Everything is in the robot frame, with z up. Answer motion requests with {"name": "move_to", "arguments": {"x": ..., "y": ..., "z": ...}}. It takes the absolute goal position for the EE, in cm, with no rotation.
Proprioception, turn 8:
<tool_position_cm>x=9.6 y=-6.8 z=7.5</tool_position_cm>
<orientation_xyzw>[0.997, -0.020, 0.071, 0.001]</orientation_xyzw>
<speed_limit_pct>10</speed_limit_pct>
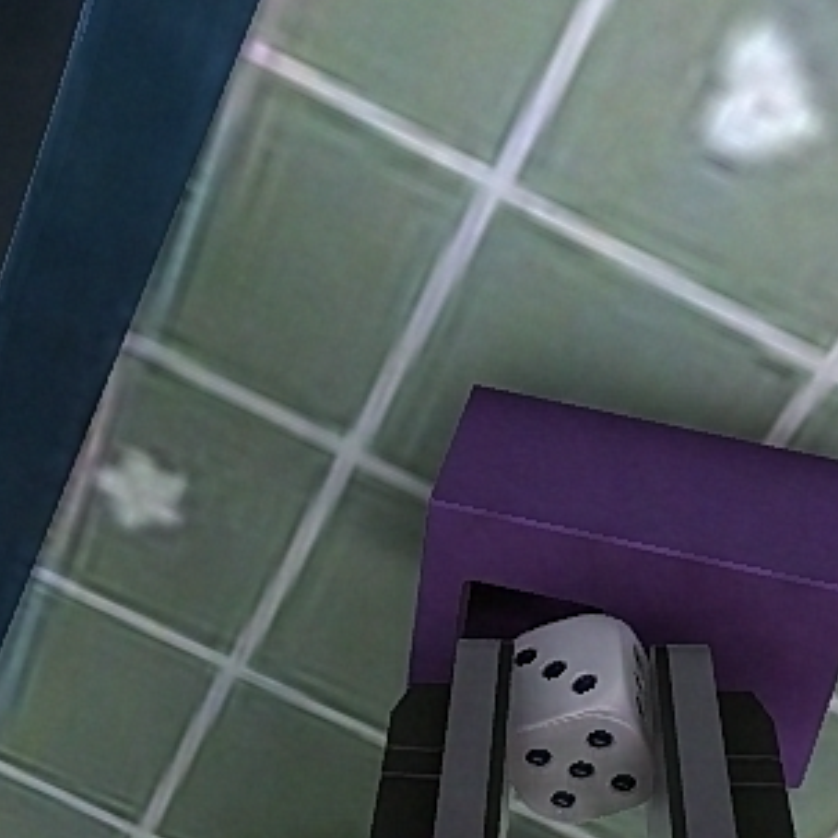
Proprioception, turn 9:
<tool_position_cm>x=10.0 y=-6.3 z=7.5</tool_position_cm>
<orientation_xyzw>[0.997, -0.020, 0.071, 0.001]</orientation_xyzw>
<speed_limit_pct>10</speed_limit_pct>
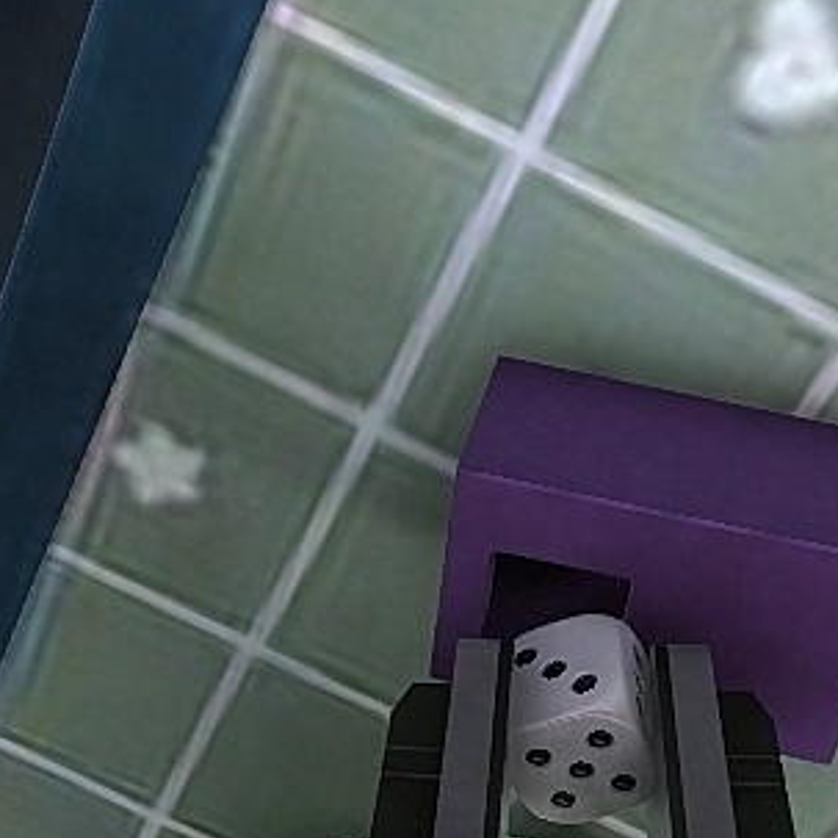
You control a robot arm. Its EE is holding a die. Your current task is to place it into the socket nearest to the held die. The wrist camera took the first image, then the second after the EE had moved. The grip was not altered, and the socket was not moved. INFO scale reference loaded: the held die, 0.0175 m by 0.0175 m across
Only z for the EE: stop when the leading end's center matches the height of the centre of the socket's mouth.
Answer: {"name": "move_to", "arguments": {"x": 10.0, "y": -6.3, "z": 7.3}}
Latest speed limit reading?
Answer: 10%
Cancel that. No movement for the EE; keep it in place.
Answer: {"name": "move_to", "arguments": {"x": 10.0, "y": -6.3, "z": 7.5}}
